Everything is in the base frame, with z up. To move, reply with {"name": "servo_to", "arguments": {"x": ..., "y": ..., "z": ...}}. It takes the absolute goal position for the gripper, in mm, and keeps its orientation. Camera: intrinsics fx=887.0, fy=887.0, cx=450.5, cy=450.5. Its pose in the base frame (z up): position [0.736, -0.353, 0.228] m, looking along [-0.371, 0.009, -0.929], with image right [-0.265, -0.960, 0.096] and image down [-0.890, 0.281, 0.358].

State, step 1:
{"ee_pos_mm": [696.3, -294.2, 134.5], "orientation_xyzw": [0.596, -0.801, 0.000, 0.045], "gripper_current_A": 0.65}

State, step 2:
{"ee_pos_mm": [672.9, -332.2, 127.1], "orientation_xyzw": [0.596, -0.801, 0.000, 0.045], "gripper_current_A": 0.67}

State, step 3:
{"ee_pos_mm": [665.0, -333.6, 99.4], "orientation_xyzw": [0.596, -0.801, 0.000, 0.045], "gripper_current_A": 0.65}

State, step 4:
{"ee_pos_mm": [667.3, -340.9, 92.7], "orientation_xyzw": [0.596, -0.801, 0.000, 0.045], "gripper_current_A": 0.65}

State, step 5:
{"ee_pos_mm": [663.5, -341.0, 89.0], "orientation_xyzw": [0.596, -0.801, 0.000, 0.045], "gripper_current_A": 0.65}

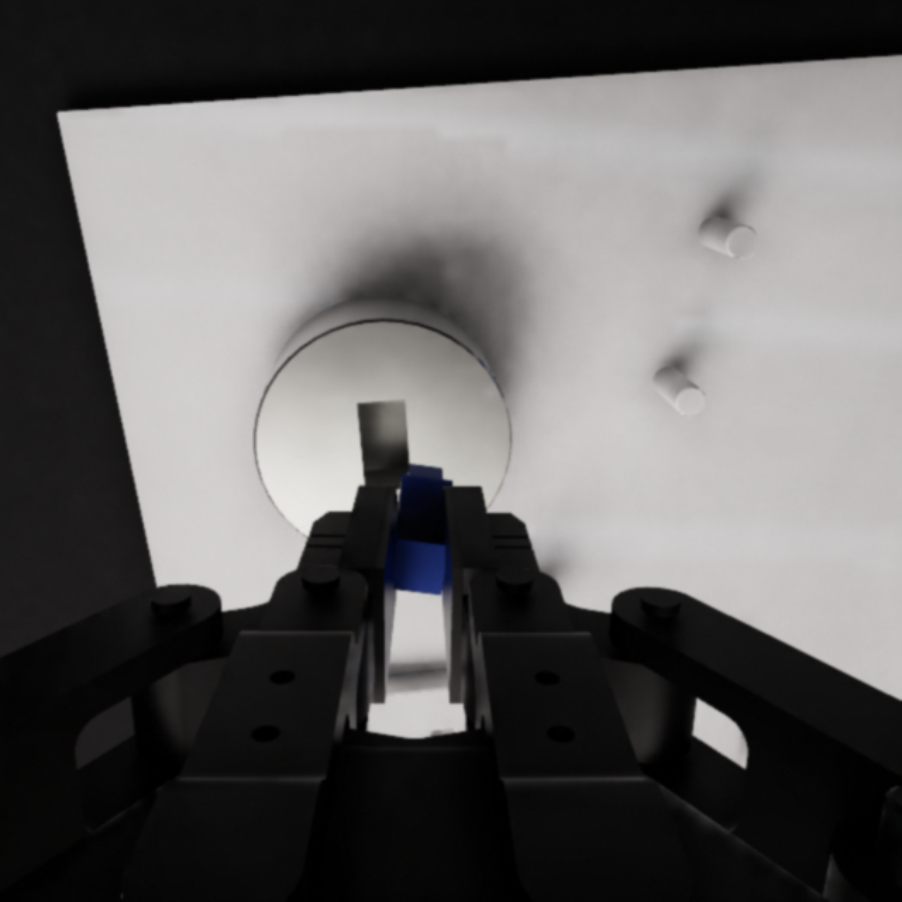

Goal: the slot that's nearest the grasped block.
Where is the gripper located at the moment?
[663.5, -341.0, 89.0]
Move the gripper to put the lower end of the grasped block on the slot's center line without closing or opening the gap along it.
{"name": "servo_to", "arguments": {"x": 665.1, "y": -335.3, "z": 89.0}}
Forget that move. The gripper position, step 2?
[672.9, -332.2, 127.1]
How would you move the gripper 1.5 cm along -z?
{"name": "servo_to", "arguments": {"x": 663.5, "y": -341.0, "z": 74.0}}
